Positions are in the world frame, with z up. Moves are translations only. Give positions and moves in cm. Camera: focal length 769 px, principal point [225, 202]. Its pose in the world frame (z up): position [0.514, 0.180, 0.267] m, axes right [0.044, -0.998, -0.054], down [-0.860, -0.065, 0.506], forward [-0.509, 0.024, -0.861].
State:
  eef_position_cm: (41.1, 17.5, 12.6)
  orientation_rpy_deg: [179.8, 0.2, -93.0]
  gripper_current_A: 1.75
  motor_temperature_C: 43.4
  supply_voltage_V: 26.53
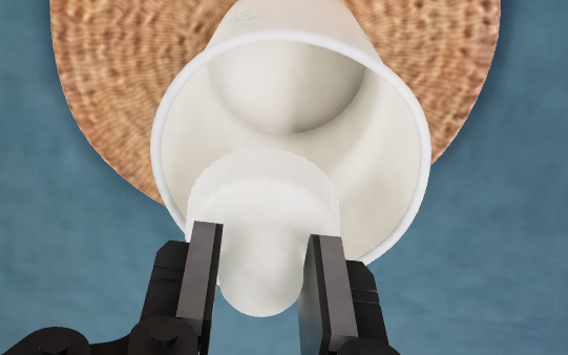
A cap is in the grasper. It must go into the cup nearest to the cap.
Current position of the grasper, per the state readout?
(41.1, 17.5, 12.6)
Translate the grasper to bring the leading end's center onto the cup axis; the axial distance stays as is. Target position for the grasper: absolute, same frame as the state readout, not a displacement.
(42.0, 16.9, 12.6)
